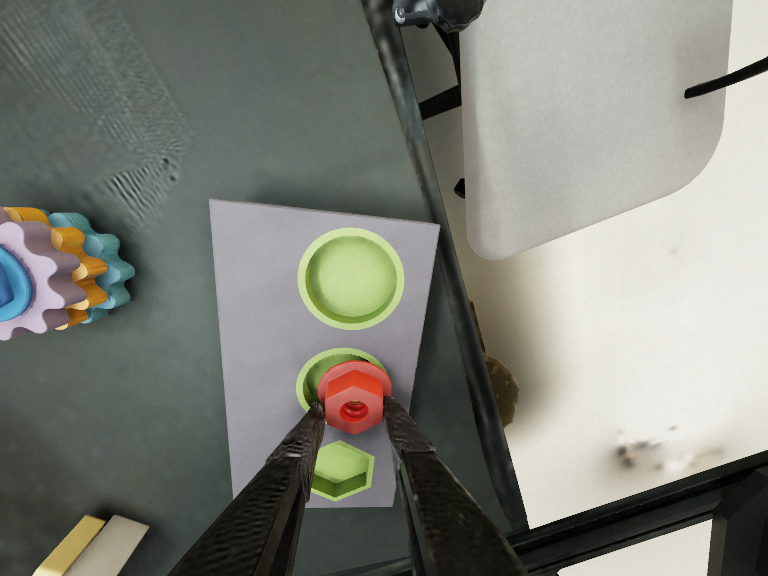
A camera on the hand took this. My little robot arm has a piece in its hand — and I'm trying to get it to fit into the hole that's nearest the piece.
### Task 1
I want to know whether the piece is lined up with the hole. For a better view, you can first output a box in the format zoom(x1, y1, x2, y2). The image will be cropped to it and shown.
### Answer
zoom(240, 300, 440, 500)
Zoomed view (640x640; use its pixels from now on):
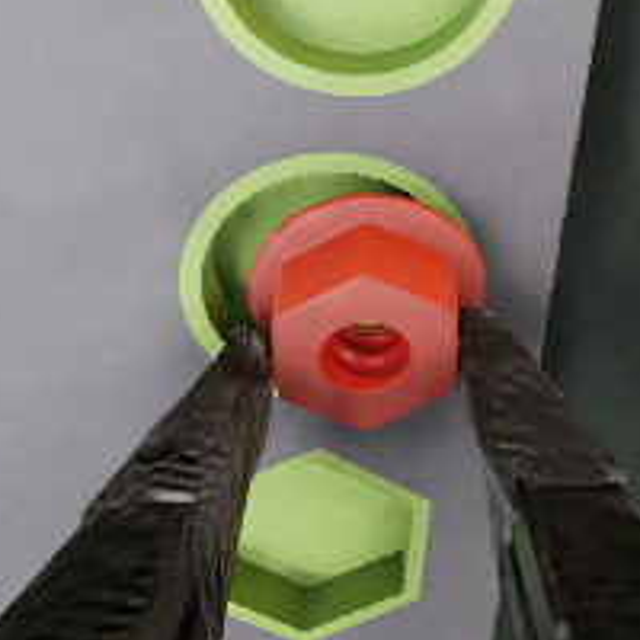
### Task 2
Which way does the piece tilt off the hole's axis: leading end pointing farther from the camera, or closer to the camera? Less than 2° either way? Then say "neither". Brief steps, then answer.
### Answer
If it were straight, the piece would be seen about 39° from end-on
It's seen about 44° from end-on
Its tail end leans 44 - 39 = 5° farther from the camera, so its leading end points closer to the camera
Answer: Closer
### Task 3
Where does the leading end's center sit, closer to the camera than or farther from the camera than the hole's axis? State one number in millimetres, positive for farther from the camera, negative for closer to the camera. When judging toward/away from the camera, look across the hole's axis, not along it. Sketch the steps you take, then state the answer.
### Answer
Leading end at (369, 286), hole at (331, 284)
Gap along the axis ≈ 2.2 mm
Pushed straight in, it lands at (369, 276)
Its miss has a component of 9.6 px closer to the camera
Scale that way ≈ 5.62 px/mm
Offset = 9.6 / 5.62 = 1.7 mm
Answer: -1.7
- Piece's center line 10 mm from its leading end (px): (366, 340)
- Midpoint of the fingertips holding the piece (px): (368, 329)
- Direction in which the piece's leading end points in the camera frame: [-0.07, -0.37, 0.93]
